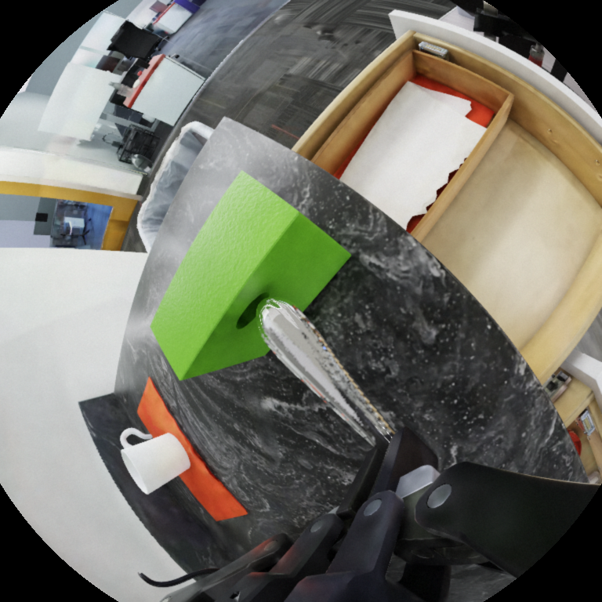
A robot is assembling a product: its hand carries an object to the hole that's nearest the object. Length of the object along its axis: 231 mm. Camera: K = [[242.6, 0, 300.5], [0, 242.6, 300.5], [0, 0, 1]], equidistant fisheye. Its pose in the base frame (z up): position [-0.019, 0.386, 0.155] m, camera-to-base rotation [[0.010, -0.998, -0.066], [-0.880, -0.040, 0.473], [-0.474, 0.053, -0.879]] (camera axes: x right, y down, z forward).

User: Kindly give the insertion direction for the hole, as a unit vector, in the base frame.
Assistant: [0.65, 0.76, 0.00]

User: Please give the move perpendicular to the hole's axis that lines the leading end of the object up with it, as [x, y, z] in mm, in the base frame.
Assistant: [-6.6, 5.7, -3.0]

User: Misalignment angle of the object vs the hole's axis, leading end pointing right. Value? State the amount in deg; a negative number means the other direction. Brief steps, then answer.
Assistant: Leading end at (261, 302)
50 mm back along its center line: (339, 388)
If it were straight, that would be at (340, 388)
The difference has a component of 0.6 px left
At about 2.54 px/mm, that's 0.6 / 2.54 = 0.2 mm
Its rear end leans asin(0.2 / 50) = 0° that way
Answer: 0

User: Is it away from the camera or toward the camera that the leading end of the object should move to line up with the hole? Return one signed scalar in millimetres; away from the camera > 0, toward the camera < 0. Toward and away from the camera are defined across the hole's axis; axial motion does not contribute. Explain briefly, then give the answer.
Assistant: Leading end at (261, 302), hole at (252, 311)
Gap along the axis ≈ 2.8 mm
Pushed straight in, it lands at (257, 298)
Its miss has a component of 6.6 px toward the camera
Scale that way ≈ 0.92 px/mm
Offset = 6.6 / 0.92 = 7.2 mm
Answer: 7.2

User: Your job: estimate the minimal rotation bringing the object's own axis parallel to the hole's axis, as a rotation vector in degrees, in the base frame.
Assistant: [1, -1, 0]

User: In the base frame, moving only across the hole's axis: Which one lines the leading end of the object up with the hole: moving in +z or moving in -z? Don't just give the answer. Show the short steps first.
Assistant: Move right ≈ -5.8 mm, along [0.65, -0.55, -0.52]
Move away from the camera ≈ 7.1 mm, along [-0.40, 0.34, -0.85]
z: -5.8 × -0.52 + 7.1 × -0.85 = -3.0 mm
Answer: -z

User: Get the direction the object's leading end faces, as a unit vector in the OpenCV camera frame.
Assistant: [-0.66, -0.68, 0.34]

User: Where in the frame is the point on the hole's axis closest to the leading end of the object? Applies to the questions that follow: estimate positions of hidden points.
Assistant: (255, 315)
